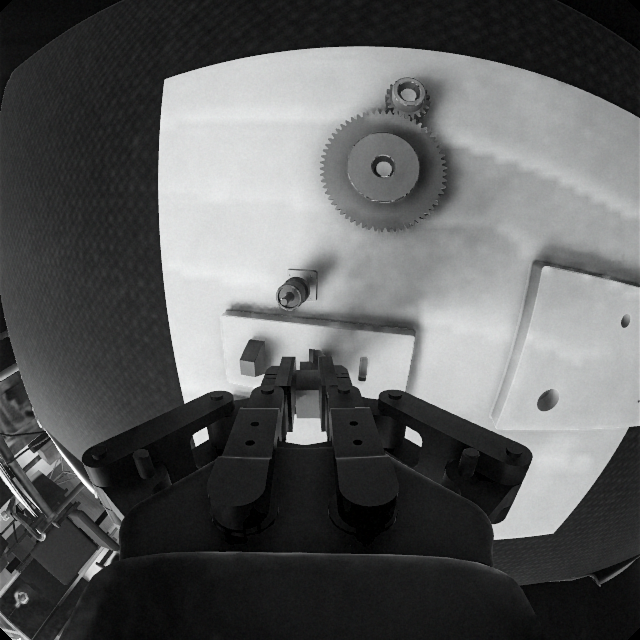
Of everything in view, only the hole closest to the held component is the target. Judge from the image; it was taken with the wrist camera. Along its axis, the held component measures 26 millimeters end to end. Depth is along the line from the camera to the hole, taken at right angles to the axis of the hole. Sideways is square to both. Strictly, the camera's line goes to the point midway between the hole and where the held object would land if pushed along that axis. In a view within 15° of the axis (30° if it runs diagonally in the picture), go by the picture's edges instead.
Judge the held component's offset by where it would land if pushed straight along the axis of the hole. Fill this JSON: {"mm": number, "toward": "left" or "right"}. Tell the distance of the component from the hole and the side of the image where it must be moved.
{"mm": 2.9, "toward": "right"}
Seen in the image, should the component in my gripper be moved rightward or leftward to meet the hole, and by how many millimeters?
Rightward, 2.9 mm
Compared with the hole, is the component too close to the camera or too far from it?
Too far
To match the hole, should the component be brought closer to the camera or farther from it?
Closer
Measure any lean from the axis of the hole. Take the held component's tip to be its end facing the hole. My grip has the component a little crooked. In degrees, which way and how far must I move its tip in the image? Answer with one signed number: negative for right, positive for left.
-16°
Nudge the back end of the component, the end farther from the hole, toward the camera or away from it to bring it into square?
Toward the camera
